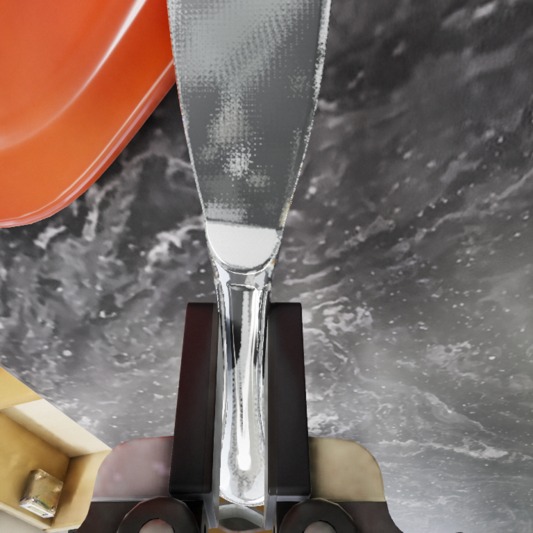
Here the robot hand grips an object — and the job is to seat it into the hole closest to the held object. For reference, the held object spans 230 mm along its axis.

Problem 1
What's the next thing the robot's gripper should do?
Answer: Shift the object 3.5 mm left and 5.1 mm away from the camera. Then guide it straight in.
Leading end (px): (244, 500)
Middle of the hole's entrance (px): (236, 517)
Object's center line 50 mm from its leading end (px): (242, 427)
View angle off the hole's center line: 19 degrees
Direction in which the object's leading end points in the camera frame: [-0.02, 0.71, 0.70]
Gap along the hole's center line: 29.2 mm
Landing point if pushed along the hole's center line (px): (247, 530)
